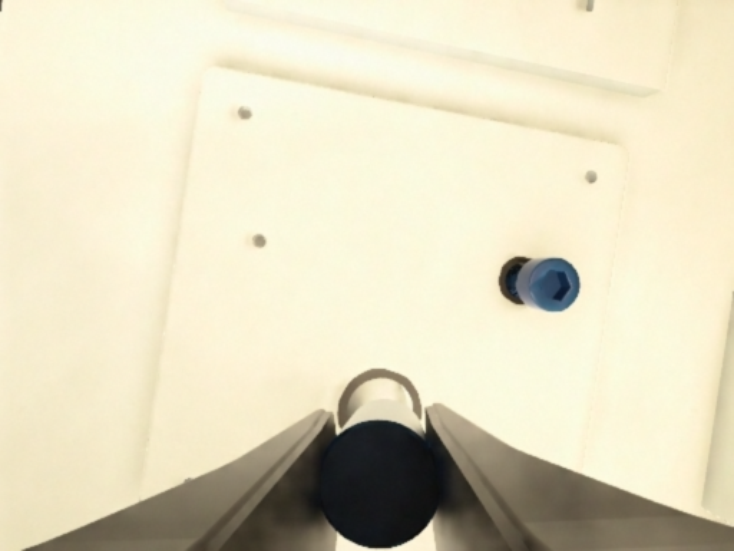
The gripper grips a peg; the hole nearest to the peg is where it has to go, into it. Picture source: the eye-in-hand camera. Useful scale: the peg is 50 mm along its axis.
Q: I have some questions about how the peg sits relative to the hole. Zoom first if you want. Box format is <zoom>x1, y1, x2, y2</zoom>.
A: <zoom>230, 261, 520, 551</zoom>
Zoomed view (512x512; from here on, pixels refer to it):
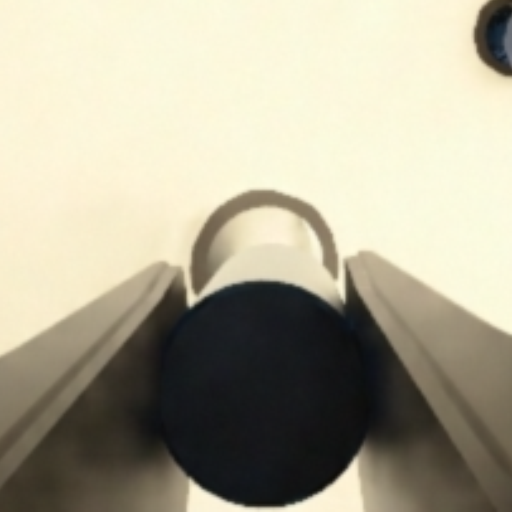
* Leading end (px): [273, 313]
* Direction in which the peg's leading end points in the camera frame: [0.04, 0.13, 0.99]
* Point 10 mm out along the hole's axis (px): [279, 284]
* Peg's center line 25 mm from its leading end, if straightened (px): [324, 386]
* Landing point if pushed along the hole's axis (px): [230, 252]
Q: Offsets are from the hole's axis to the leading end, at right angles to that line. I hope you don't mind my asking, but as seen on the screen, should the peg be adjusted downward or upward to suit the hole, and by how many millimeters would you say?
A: Downward, 2 mm
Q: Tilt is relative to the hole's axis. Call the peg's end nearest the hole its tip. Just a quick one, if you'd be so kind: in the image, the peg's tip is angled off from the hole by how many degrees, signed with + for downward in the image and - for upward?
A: +9°
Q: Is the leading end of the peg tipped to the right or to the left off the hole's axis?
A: Right
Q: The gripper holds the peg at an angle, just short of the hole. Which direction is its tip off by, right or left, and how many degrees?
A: Right, 12 degrees
